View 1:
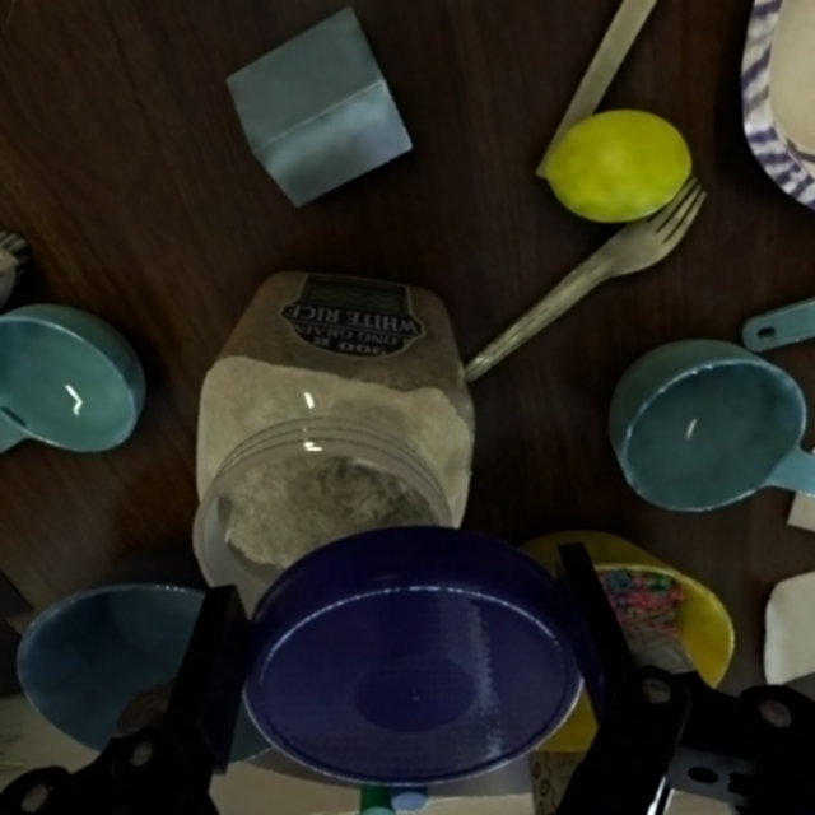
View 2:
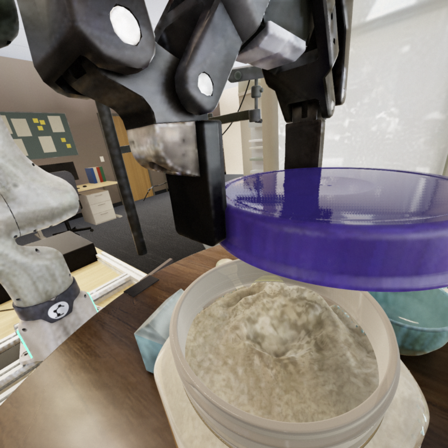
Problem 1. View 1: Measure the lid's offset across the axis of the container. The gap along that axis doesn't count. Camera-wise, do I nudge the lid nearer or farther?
nearer

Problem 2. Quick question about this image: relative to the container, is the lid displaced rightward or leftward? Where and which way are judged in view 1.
It's displaced rightward.
